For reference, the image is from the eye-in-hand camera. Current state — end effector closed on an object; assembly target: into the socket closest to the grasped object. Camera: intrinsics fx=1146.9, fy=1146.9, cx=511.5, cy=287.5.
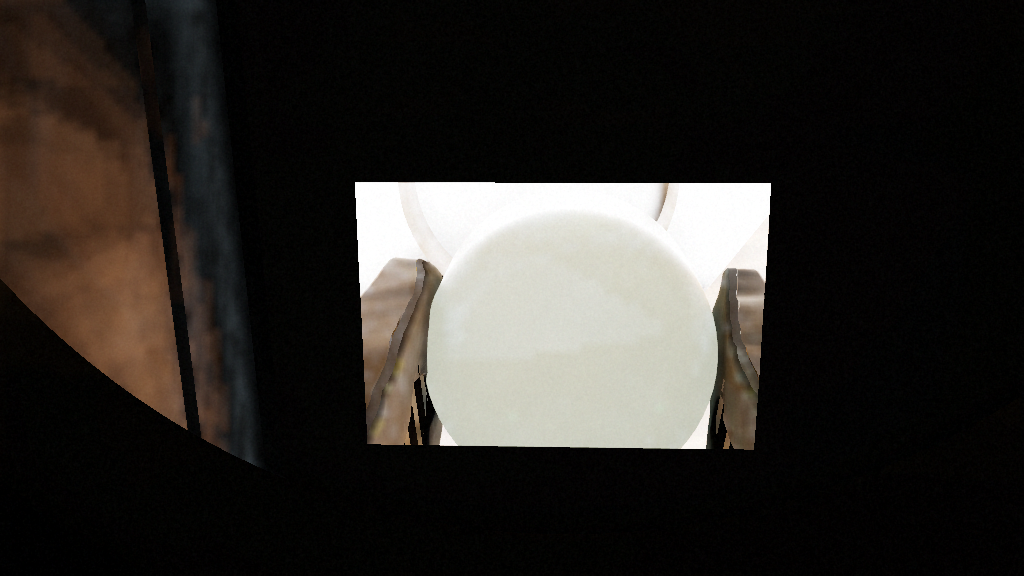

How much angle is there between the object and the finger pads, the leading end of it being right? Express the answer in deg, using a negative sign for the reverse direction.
-1
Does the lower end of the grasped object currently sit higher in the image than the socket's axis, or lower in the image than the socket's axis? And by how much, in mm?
lower, 19 mm
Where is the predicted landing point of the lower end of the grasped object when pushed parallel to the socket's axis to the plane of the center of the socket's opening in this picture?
[568, 314]
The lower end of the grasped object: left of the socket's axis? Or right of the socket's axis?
right
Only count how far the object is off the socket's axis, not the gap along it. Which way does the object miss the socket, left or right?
right
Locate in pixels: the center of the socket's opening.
[537, 174]
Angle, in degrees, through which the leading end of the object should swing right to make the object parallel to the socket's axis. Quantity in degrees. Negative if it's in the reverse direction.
+1
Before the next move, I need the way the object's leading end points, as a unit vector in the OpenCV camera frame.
[0.04, -0.17, 0.98]
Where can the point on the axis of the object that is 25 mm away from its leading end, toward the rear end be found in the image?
[569, 367]
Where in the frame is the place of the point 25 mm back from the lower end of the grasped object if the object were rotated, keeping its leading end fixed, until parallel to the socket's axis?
[567, 364]
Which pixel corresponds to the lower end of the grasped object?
[568, 321]
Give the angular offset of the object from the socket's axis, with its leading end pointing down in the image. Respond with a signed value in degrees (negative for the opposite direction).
-1
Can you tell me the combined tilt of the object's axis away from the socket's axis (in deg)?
1°
